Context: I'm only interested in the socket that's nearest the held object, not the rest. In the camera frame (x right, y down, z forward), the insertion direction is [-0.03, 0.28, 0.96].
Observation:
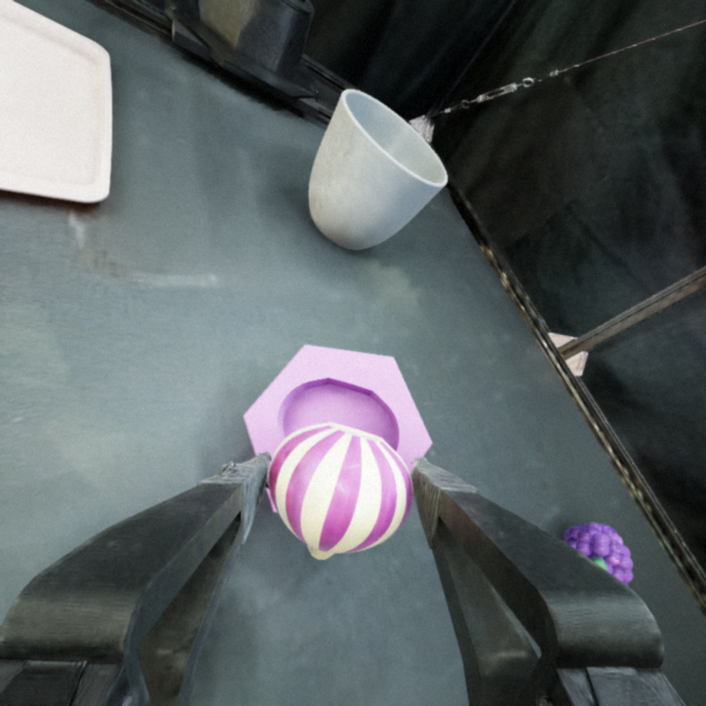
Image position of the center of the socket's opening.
[337, 429]
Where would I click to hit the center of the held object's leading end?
[339, 482]
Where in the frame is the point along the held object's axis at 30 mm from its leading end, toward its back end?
[342, 509]
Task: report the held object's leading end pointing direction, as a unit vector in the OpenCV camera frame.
[-0.06, 0.09, 0.99]
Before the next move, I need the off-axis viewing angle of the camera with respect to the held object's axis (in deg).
15.7°
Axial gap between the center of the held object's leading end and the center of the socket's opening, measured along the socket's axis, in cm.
Hard to tell when looking along the axis: about 2.00 to 3.90 cm. A side view would settle it.
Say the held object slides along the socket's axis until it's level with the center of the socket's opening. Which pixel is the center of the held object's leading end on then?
[340, 477]
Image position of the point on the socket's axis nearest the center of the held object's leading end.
[336, 425]
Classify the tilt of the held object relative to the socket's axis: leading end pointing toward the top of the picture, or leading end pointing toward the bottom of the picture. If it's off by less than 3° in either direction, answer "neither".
up
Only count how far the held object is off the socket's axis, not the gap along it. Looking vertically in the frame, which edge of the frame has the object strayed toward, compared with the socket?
The bottom edge
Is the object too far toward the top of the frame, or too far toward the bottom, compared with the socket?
Too far toward the bottom
